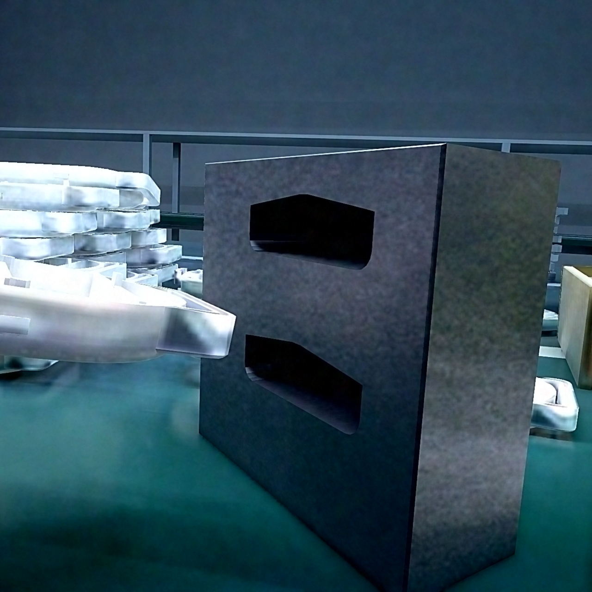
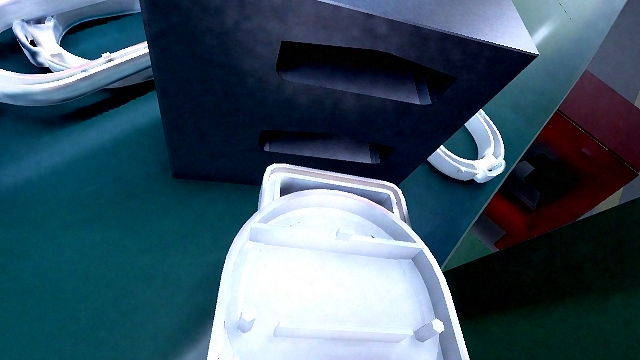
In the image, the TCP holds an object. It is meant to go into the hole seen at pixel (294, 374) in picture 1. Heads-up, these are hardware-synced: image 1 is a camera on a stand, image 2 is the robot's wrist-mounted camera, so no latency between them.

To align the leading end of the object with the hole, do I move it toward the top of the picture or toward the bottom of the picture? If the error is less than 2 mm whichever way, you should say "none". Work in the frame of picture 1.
Down
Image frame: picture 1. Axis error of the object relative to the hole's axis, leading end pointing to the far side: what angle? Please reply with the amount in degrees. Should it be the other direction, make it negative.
-1
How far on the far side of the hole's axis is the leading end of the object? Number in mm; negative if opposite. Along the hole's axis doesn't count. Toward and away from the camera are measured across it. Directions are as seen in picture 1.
1
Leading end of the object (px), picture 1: (203, 321)
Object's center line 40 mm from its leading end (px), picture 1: (47, 298)
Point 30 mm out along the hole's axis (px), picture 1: (201, 387)
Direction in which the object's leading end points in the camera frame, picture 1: [0.84, 0.16, 0.51]
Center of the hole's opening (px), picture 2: (328, 146)
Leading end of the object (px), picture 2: (331, 182)
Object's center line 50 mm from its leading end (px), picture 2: (342, 334)
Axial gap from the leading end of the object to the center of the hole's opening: 27 mm
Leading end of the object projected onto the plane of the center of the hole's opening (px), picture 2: (327, 121)
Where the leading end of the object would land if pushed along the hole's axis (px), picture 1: (286, 314)
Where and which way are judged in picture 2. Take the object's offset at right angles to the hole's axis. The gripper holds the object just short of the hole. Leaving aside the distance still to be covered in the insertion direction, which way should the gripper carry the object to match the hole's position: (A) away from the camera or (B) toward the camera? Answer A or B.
A
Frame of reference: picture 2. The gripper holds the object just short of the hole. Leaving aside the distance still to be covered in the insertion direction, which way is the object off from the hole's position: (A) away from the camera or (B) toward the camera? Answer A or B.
B
